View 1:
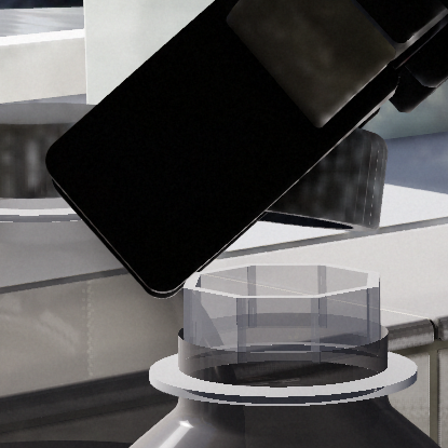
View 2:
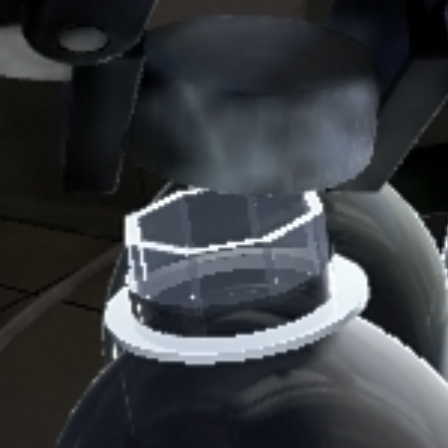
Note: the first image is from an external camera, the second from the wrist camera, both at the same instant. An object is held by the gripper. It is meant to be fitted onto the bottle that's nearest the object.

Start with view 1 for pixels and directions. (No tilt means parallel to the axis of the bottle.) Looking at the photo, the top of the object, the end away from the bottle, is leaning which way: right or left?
right
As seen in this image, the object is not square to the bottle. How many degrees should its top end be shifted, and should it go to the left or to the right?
8.0 degrees, to the left
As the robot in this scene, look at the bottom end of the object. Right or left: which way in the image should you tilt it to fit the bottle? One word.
right
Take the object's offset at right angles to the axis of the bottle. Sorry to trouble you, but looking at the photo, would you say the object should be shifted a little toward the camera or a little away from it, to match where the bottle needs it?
toward
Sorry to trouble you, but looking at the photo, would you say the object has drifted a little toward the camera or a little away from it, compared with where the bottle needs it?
away
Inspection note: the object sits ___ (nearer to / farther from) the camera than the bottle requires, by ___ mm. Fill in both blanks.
Farther from, 3.9 mm
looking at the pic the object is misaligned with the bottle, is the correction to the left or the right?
to the right
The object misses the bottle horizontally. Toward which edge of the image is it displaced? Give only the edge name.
left
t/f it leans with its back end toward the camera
false
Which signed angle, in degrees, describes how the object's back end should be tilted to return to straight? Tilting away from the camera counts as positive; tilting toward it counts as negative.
-12.1°
